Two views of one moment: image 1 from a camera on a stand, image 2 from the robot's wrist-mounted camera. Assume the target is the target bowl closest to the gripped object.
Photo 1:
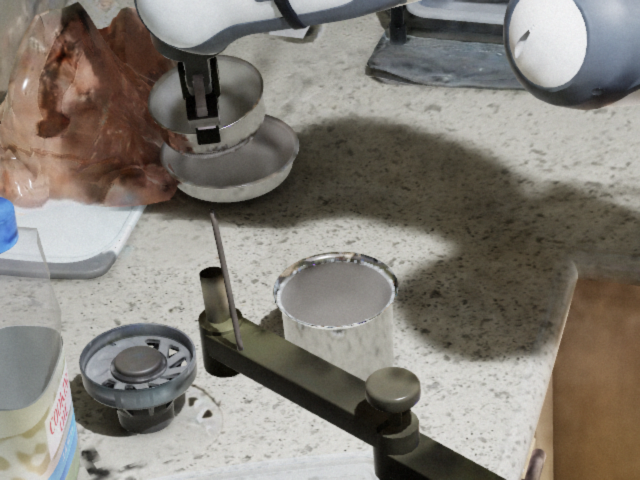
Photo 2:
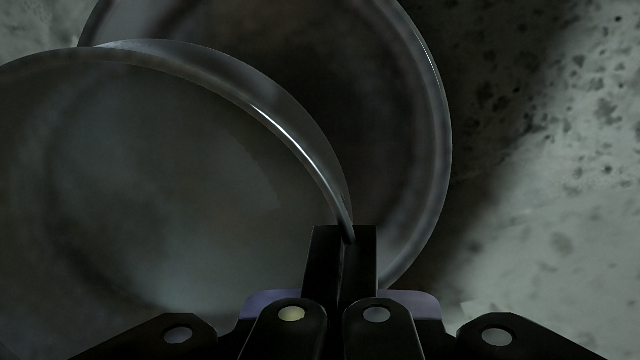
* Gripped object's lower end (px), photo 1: (214, 126)
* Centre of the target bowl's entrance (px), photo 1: (229, 147)
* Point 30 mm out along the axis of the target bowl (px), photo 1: (226, 121)
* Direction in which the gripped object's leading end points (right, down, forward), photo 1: [0.17, 0.70, 0.69]
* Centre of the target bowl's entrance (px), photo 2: (242, 147)
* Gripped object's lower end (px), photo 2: (188, 198)
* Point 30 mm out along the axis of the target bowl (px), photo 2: (200, 174)
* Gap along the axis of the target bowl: 18.4 mm
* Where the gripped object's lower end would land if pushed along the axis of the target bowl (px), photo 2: (214, 180)
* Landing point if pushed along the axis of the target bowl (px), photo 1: (216, 142)

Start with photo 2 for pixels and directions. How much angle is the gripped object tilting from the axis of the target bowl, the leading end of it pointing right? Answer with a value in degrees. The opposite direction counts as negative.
-9

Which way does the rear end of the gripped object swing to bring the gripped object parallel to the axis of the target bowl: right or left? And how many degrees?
9° left

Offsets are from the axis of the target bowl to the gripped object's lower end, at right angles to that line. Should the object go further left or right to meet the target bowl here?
right

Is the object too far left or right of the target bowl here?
left

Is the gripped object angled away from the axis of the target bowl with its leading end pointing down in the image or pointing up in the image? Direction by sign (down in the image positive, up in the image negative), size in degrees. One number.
-7

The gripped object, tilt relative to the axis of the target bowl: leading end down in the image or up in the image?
Up

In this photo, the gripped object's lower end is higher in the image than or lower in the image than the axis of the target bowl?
Lower

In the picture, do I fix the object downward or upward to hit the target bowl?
Fix it upward in the picture.
